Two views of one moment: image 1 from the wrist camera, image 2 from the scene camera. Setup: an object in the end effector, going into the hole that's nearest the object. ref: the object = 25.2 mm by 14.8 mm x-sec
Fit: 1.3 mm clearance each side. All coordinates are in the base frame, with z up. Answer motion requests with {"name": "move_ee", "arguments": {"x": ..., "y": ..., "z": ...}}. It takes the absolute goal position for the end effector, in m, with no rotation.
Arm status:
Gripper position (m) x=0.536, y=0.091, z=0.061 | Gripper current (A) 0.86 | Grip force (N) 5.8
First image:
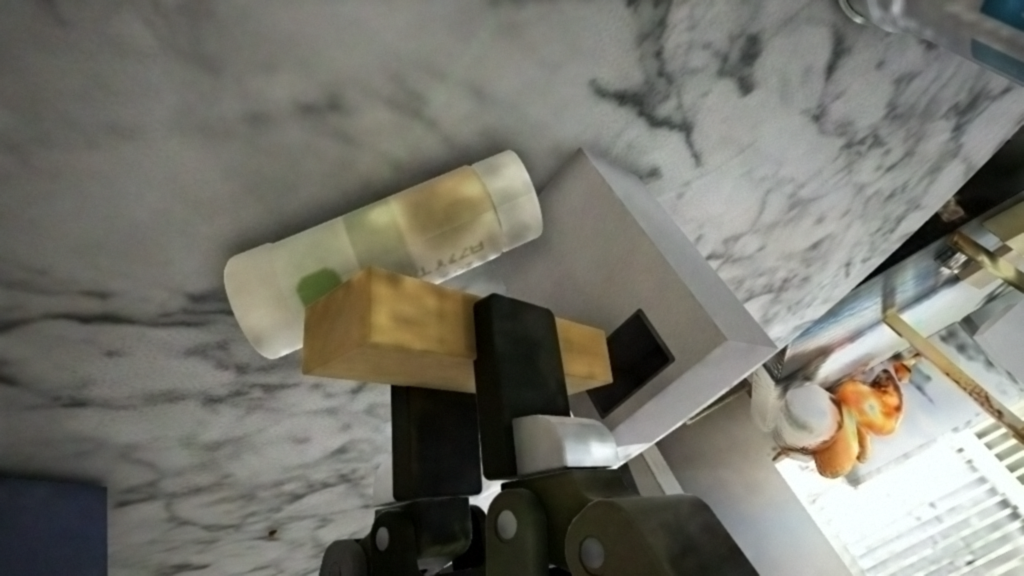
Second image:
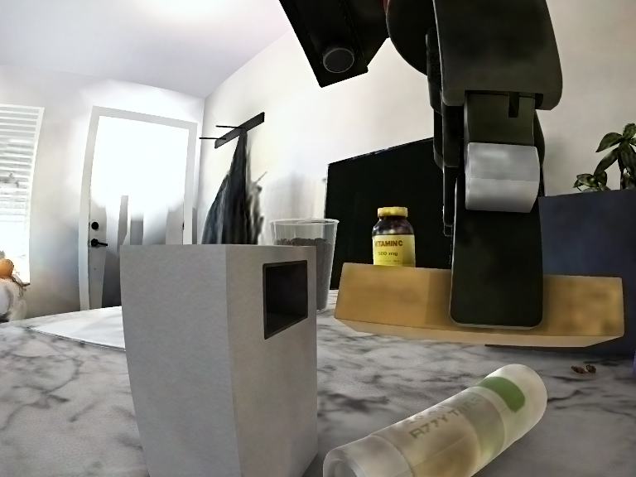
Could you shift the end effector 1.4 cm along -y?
{"name": "move_ee", "arguments": {"x": 0.536, "y": 0.077, "z": 0.061}}
